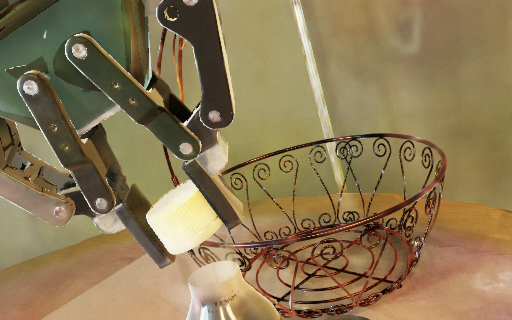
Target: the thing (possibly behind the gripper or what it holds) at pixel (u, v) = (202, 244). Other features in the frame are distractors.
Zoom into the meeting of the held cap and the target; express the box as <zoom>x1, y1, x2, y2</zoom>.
<zoom>140, 170, 250, 280</zoom>
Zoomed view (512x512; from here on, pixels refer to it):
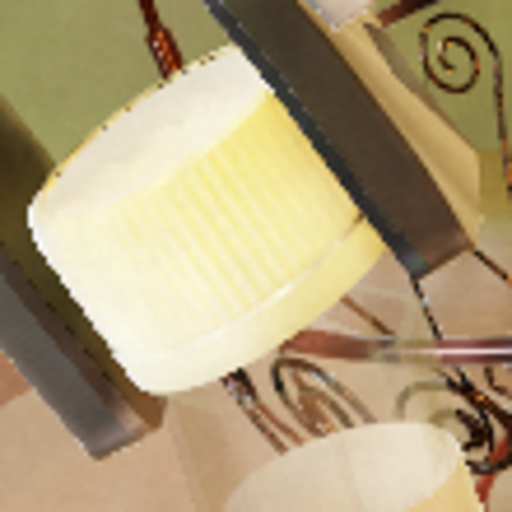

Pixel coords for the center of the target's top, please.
x=289, y=345

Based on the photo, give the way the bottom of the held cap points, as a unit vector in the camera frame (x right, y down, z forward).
[0.52, 0.81, 0.28]

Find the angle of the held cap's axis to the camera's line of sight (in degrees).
70.9 degrees

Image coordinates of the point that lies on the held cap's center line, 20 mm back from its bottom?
x=158, y=127

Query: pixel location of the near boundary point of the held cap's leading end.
x=287, y=340

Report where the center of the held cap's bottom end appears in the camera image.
x=268, y=282

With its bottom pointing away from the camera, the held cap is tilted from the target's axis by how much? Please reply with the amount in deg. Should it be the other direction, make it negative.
+0.2

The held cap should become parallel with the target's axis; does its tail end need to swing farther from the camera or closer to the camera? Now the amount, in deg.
Farther, 0.2 degrees

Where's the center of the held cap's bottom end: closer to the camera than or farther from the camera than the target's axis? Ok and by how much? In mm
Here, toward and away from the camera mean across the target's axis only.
Farther, 3.5 mm

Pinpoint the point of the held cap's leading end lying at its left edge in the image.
x=129, y=376

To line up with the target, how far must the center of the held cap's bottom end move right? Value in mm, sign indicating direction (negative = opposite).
+0.1

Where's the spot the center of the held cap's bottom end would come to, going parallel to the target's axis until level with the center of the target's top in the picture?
x=284, y=333

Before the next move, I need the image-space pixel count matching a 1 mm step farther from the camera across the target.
3.6

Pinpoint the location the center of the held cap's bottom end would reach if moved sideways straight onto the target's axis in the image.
x=273, y=294

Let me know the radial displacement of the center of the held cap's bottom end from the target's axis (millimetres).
3.5 mm
